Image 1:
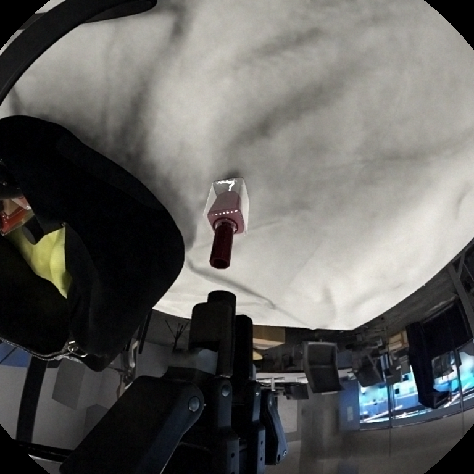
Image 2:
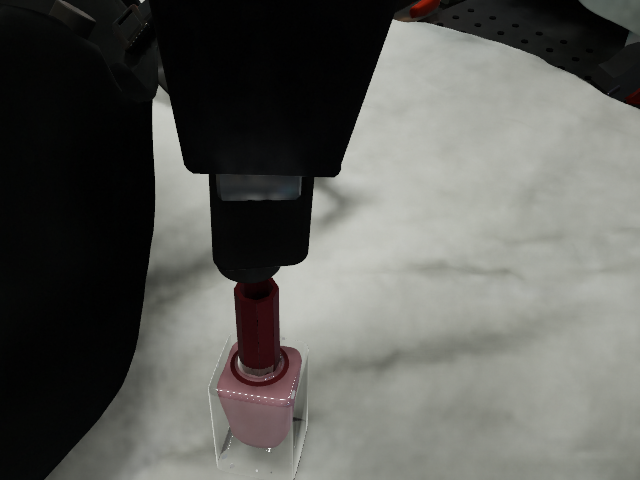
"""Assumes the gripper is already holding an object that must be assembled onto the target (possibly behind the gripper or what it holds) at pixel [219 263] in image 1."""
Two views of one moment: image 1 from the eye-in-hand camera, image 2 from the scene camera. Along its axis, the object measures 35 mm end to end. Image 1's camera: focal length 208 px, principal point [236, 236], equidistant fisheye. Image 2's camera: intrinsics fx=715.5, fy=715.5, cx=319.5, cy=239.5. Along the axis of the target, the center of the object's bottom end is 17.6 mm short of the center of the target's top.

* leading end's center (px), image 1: [222, 296]
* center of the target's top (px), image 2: [256, 288]
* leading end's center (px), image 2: [249, 261]
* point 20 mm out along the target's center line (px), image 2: [253, 233]
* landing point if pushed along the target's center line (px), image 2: [251, 310]
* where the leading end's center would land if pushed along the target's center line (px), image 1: [225, 271]

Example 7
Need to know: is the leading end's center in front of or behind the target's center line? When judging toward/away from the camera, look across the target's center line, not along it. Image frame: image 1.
behind

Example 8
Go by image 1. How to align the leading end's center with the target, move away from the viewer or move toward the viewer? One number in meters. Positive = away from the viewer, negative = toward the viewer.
-0.0079

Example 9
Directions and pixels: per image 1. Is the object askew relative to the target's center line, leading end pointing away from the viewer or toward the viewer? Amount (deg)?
0.5 degrees toward
